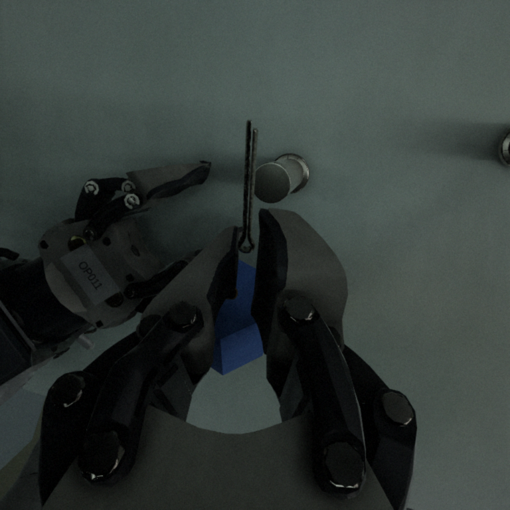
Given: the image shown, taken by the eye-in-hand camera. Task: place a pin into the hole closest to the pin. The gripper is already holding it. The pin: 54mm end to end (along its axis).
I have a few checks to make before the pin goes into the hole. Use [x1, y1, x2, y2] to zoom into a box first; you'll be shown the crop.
[170, 170, 330, 330]
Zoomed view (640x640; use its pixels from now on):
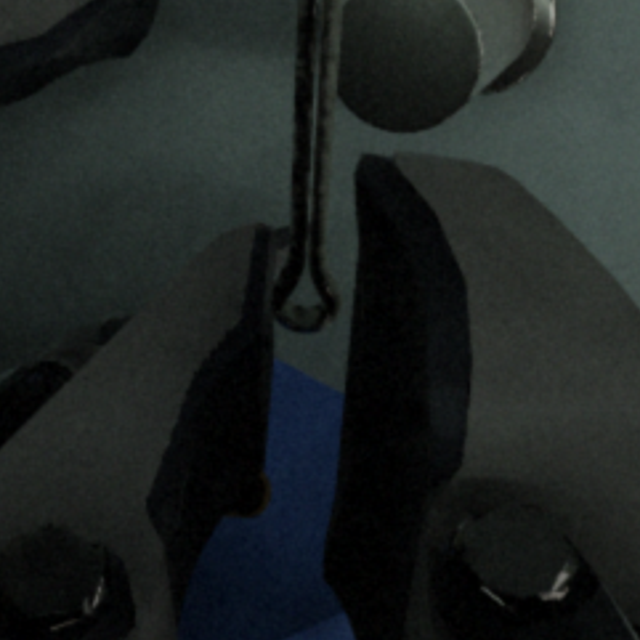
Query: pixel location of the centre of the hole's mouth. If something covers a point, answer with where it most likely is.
(223, 490)
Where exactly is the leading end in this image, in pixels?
(303, 329)
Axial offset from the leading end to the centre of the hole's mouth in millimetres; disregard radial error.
31.9 mm
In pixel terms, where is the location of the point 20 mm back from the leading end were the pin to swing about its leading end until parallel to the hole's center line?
(310, 193)
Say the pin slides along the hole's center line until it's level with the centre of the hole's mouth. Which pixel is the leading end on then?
(295, 491)
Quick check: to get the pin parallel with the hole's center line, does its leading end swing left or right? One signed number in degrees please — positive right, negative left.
+0.6
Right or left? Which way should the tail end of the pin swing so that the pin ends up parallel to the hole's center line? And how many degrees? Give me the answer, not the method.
0.6° left
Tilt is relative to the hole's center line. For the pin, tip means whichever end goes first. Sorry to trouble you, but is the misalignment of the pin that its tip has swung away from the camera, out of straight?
No
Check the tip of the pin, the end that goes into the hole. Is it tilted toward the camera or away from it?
Toward the camera
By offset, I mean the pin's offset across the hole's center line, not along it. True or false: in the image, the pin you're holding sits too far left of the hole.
False
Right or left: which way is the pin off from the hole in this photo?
It's off to the right.
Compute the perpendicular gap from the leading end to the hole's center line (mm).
9.3
